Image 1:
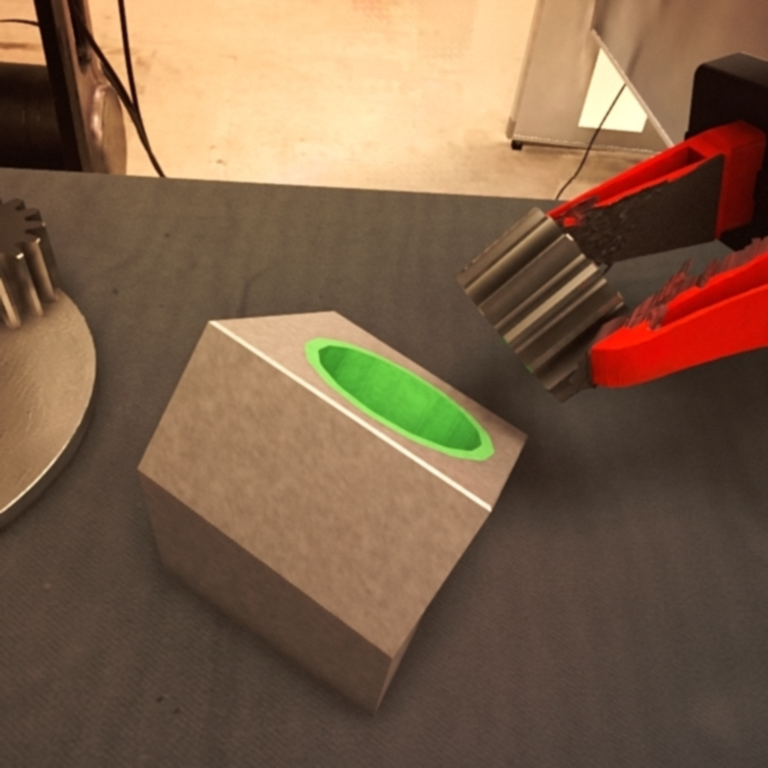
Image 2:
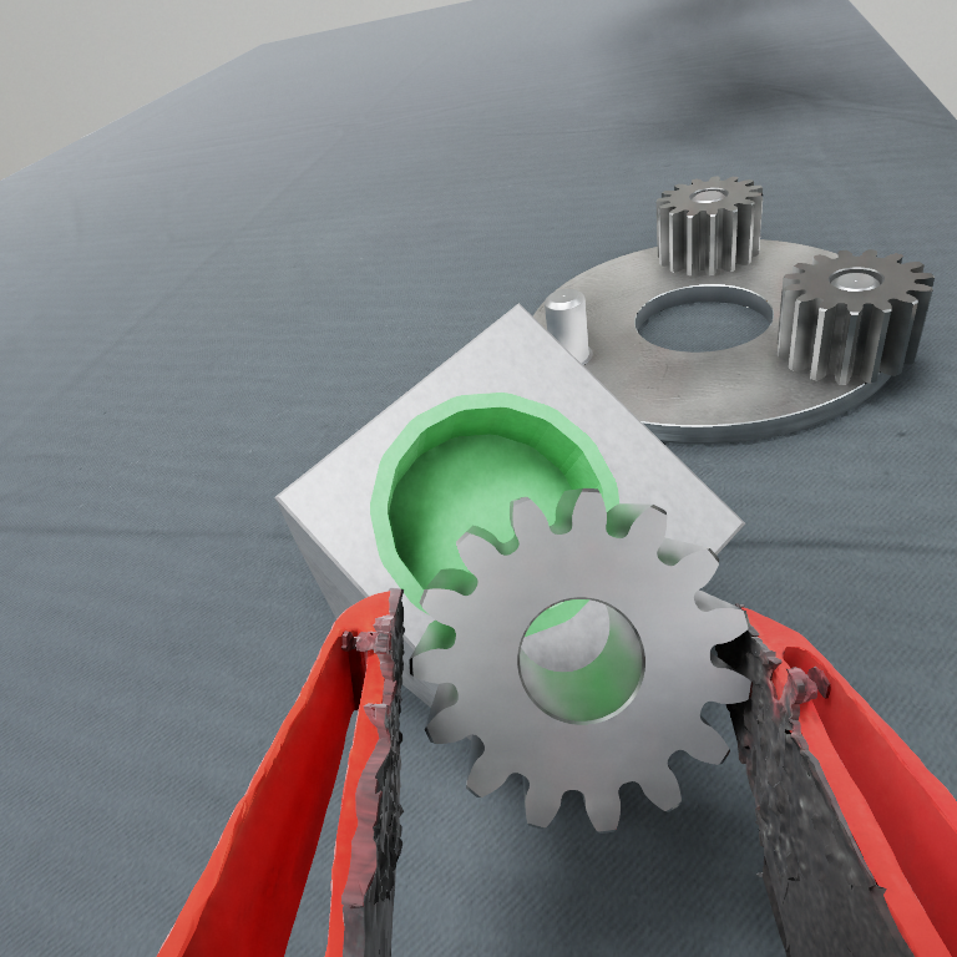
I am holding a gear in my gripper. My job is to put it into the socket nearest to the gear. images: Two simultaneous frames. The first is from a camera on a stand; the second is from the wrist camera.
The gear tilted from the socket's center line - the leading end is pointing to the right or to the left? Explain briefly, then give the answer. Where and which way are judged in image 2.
Leading end at (562, 624)
20 mm back along its center line: (576, 651)
If it were straight, that would be at (600, 606)
The difference has a component of 24.0 px to the left
At about 7.35 px/mm, that's 24.0 / 7.35 = 3.3 mm
Its back end leans asin(3.3 / 20) = 9° that way, so its leading end points to the right
So: Right
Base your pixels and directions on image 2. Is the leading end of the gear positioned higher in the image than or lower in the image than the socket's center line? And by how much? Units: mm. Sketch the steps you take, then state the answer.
Leading end at (562, 624), socket at (499, 508)
Gap along the axis ≈ 21.6 mm
Pushed straight in, it lands at (533, 637)
Its miss has a component of 127.9 px toward the bottom of the picture
Scale that way ≈ 5.11 px/mm
Offset = 127.9 / 5.11 = 25.0 mm
So: 25.0 mm lower
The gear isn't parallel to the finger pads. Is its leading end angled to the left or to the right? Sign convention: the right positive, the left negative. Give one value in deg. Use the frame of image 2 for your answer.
0
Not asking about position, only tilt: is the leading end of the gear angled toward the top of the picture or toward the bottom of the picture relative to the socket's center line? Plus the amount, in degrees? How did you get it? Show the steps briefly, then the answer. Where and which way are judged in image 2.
Leading end at (562, 624)
20 mm back along its center line: (576, 651)
If it were straight, that would be at (600, 606)
The difference has a component of 43.9 px toward the bottom of the picture
At about 7.73 px/mm, that's 43.9 / 7.73 = 5.7 mm
Its back end leans asin(5.7 / 20) = 17° that way, so its leading end points toward the top of the picture
So: 17° up
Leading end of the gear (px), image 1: (508, 339)
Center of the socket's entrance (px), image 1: (401, 395)
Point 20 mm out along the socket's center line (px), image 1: (444, 322)
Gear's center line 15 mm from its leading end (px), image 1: (555, 301)
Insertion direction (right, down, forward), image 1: [-0.48, 0.83, 0.27]
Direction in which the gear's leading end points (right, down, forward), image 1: [-0.74, 0.63, 0.23]
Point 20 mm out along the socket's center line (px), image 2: (518, 476)
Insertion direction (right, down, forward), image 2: [-0.14, 0.31, 0.94]
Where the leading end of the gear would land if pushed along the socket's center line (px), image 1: (465, 409)
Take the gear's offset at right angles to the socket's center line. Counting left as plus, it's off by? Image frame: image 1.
-15.4 mm
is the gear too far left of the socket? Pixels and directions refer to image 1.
no
